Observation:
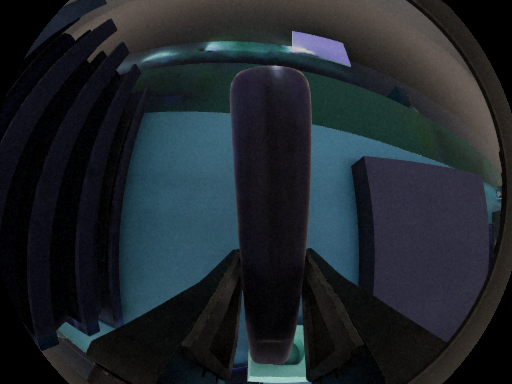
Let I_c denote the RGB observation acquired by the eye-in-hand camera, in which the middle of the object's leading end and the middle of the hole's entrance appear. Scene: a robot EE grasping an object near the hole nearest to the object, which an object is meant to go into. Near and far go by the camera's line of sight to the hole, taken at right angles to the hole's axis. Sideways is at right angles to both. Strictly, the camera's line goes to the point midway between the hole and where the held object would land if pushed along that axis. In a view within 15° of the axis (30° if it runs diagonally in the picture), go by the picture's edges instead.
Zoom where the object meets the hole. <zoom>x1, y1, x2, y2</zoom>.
<zoom>200, 174, 410, 384</zoom>
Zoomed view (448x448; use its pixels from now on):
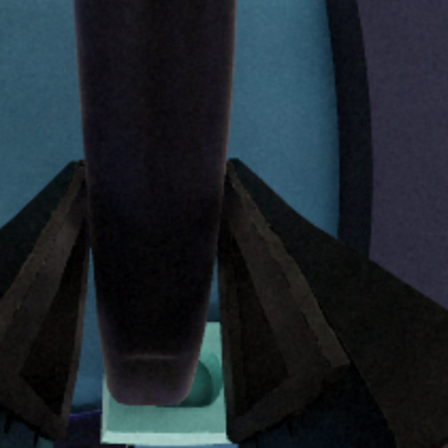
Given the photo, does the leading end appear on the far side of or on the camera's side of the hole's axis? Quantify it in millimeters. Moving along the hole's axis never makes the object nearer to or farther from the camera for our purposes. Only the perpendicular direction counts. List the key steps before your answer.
Leading end at (149, 376), hole at (179, 374)
Gap along the axis ≈ 11.3 mm
Pushed straight in, it lands at (144, 385)
Its miss has a component of 24.8 px towards the camera
Scale that way ≈ 2.1 px/mm
Offset = 24.8 / 2.1 = 11.8 mm
Final answer: Camera's side, 11.8 mm
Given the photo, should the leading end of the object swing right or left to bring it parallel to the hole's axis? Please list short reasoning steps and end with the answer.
Leading end at (149, 376)
50 mm back along its center line: (152, 307)
If it were straight, that would be at (178, 318)
The difference has a component of 28.9 px left
At about 3.35 px/mm, that's 28.9 / 3.35 = 8.6 mm
Its tail end leans asin(8.6 / 50) = 10° that way, so its leading end points right
Final answer: Left
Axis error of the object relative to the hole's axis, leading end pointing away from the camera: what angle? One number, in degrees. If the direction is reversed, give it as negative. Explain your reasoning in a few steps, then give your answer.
Leading end at (149, 376)
50 mm back along its center line: (152, 307)
If it were straight, that would be at (178, 318)
The difference has a component of 0.4 px away from the camera
At about 2.79 px/mm, that's 0.4 / 2.79 = 0.1 mm
Its tail end leans asin(0.1 / 50) = 0° that way
Final answer: 0
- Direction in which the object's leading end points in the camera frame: [0.03, 0.97, 0.25]
